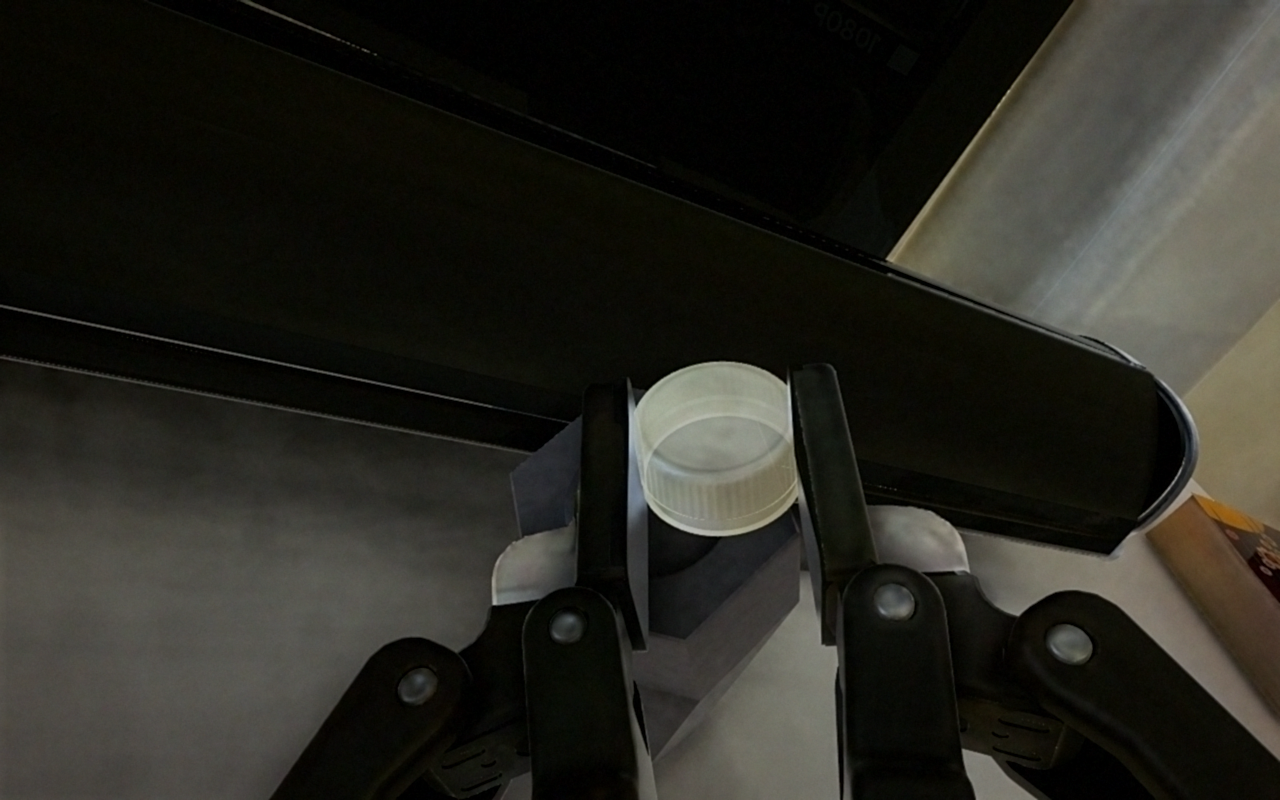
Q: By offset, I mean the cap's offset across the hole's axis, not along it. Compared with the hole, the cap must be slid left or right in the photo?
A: Left

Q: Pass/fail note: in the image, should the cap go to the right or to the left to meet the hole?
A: To the left

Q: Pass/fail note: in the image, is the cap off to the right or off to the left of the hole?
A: Off to the right

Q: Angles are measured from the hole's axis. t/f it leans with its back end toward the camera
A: false
